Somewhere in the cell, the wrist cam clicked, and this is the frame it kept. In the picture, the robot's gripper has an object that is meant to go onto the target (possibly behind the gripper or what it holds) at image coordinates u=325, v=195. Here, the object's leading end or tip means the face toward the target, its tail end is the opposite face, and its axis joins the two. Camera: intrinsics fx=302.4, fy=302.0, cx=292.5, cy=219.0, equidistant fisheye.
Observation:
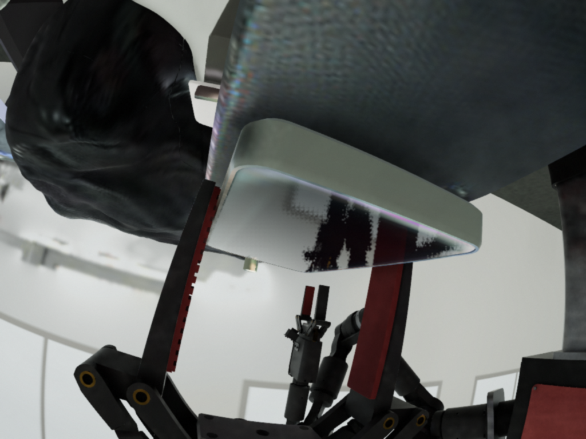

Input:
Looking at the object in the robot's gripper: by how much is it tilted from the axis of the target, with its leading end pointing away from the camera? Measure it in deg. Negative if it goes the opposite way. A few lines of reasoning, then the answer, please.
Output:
Leading end at [297, 222]
10 mm back along its center line: [293, 241]
If it were straight, that would be at [294, 242]
The difference has a component of 0.1 px farther from the camera
At about 0.46 px/mm, that's 0.1 / 0.46 = 0.2 mm
Its tail end leans asin(0.2 / 10) = 1° that way, so its leading end points closer to the camera
Answer: -1
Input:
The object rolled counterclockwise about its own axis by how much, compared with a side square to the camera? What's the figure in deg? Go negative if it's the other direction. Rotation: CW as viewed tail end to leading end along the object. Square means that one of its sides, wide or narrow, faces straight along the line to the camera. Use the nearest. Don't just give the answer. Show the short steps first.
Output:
Across its leading end, its midline runs from [220, 198] to [364, 243]
Square to the camera, that would run from [221, 205] to [373, 239]
So it's rolled about 16° clockwise
Answer: -16
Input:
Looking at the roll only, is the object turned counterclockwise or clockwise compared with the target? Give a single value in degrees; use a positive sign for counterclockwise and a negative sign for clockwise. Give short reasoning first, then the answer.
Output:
Across its leading end, its midline runs from [220, 198] to [364, 243]
Matched to the target, that would run from [220, 198] to [365, 243]
So it's rolled about 1° clockwise
Answer: -1
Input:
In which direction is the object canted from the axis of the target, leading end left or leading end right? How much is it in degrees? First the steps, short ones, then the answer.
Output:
Leading end at [297, 222]
10 mm back along its center line: [293, 241]
If it were straight, that would be at [294, 242]
The difference has a component of 1.4 px left
At about 2.07 px/mm, that's 1.4 / 2.07 = 0.7 mm
Its tail end leans asin(0.7 / 10) = 4° that way, so its leading end points right
Answer: 4° right
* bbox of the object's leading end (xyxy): [210, 104, 489, 256]
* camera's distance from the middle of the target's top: 15.4 cm
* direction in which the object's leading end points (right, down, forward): [0.22, -0.94, 0.27]
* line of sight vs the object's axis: 74°
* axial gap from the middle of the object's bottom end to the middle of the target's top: 16.4 mm
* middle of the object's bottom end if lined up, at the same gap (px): [321, 226]
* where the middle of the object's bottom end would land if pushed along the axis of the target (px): [302, 191]
